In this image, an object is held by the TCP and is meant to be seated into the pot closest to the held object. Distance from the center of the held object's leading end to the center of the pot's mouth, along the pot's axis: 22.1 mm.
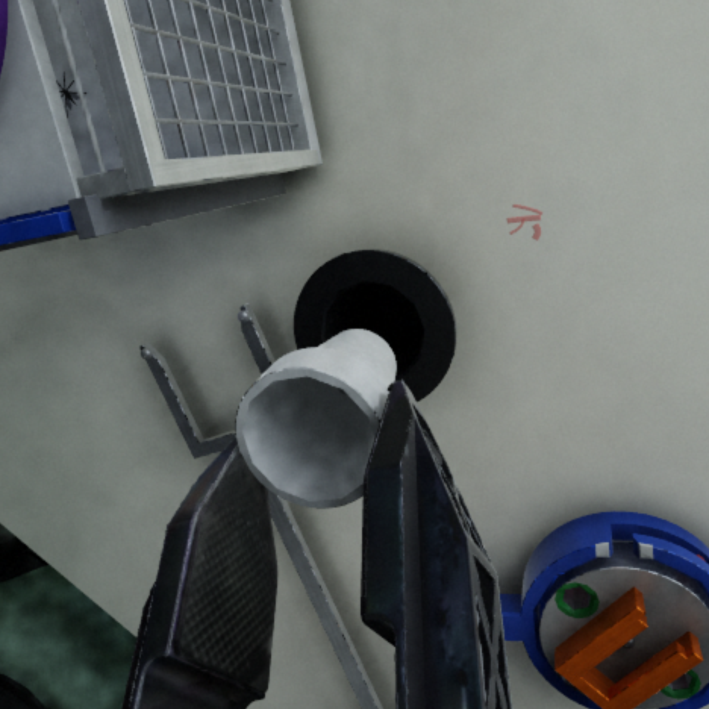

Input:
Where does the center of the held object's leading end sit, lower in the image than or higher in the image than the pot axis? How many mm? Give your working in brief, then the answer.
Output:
Leading end at (359, 364), pot at (371, 333)
Gap along the axis ≈ 22.1 mm
Pushed straight in, it lands at (380, 340)
Its miss has a component of 6.0 px down in the image
Scale that way ≈ 3.21 px/mm
Offset = 6.0 / 3.21 = 1.9 mm
=> Lower, 1.9 mm

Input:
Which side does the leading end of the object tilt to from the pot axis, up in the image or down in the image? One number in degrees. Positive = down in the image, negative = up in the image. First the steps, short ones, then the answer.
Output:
Leading end at (359, 364)
30 mm back along its center line: (327, 412)
If it were straight, that would be at (323, 406)
The difference has a component of 5.7 px down in the image
At about 4.07 px/mm, that's 5.7 / 4.07 = 1.4 mm
Its back end leans asin(1.4 / 30) = 3° that way, so its leading end points up in the image
=> -3

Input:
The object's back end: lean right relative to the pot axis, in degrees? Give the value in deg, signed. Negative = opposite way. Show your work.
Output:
Leading end at (359, 364)
30 mm back along its center line: (327, 412)
If it were straight, that would be at (323, 406)
The difference has a component of 4.0 px right
At about 4.21 px/mm, that's 4.0 / 4.21 = 1.0 mm
Its back end leans asin(1.0 / 30) = 2° that way, so its leading end points left
=> 2
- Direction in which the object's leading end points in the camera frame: [0.24, -0.35, 0.91]
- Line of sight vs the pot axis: 22 degrees
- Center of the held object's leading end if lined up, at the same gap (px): (350, 356)
